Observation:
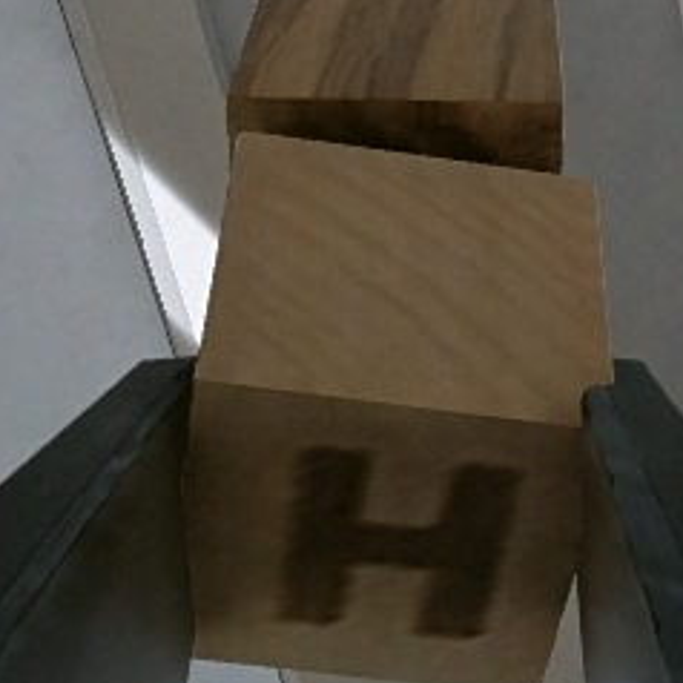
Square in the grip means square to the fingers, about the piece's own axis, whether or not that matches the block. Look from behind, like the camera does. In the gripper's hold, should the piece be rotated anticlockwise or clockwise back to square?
It should be rotated anticlockwise by 9 degrees.
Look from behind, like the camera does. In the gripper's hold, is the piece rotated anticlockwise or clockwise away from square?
It's rotated clockwise by 9 degrees.
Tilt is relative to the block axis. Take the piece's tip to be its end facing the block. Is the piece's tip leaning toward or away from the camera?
It's leaning toward the camera.
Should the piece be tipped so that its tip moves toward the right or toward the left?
Its tip should move toward the right.
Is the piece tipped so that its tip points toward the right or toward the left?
Its tip points toward the left.
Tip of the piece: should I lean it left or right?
Right.
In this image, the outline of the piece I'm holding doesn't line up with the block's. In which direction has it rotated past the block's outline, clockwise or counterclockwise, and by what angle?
Clockwise, 9°.
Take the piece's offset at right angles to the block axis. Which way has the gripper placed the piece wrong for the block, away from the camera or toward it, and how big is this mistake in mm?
Away from the camera, 1 mm.
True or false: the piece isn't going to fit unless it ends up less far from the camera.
True
